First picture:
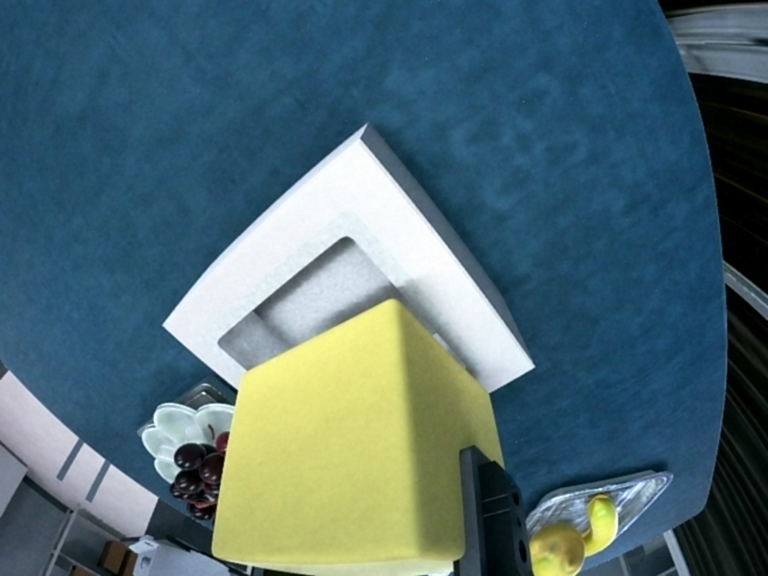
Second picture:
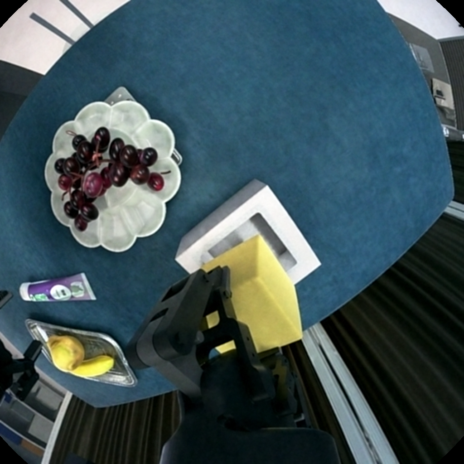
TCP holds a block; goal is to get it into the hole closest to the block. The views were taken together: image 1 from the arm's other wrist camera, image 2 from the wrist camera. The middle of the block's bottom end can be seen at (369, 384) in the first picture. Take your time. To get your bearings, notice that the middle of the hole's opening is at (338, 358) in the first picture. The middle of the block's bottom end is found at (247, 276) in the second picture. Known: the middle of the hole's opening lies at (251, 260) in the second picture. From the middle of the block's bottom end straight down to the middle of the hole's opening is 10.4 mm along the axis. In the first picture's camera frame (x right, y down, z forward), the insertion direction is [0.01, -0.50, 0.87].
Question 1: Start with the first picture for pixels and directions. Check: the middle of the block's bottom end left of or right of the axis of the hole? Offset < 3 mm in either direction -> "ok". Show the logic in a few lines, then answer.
Leading end at (369, 384), hole at (338, 358)
Gap along the axis ≈ 10.4 mm
Pushed straight in, it lands at (370, 366)
Its miss has a component of 32.6 px right
Scale that way ≈ 2.5 px/mm
Offset = 32.6 / 2.5 = 13.0 mm
So: Right

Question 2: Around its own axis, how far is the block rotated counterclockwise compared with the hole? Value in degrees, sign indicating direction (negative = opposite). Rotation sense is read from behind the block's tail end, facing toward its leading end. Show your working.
Across its leading end, its midline runs from (303, 409) to (451, 351)
Matched to the hole, that would run from (307, 411) to (448, 348)
So it's rolled about 4° clockwise
So: -4

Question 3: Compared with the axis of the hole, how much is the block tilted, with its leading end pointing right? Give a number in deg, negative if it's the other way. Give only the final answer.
-4

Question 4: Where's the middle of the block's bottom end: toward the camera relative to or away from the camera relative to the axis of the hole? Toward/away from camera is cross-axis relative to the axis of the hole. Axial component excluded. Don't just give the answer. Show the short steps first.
The first picture: leading end at (369, 384), hole at (338, 358)
The second picture: leading end at (247, 276), hole at (251, 260)
Let g be the gap along the axis, d the offset away from the first picture's camera, and s the offset to the right in the first picture
s ≈ 13.0 mm
In the first picture it looks 8.3 mm out along the axis: 0.66 g + 0.75 d - 0.05 s = 8.3
In the second picture it looks 14.0 mm out along the axis: 0.5 g - 0.4 d + 0.77 s = 14.0
Solving: g = 10.3 mm, d = 2.9 mm
So: Away

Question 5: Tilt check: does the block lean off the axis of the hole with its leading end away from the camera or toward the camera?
Toward

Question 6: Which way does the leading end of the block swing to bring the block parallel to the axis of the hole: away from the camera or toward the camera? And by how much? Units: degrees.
Away, 13°
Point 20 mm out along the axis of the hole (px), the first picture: (332, 394)
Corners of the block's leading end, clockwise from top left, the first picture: (240, 371), (394, 292), (488, 390), (354, 436)
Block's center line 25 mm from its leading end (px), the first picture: (369, 445)
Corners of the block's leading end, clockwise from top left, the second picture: (200, 265), (259, 232), (294, 286), (238, 311)
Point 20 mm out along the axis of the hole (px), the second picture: (254, 270)
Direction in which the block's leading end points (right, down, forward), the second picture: [0.14, -0.37, 0.92]
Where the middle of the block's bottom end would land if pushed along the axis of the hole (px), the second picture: (246, 271)

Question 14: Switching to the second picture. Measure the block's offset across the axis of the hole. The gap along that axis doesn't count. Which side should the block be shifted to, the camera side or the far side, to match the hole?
The camera side, 10.5 mm.

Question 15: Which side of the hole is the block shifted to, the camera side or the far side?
The far side, 10.5 mm.

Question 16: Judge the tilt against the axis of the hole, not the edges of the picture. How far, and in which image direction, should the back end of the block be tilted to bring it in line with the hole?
13° to the right

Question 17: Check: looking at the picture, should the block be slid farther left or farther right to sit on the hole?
Farther right
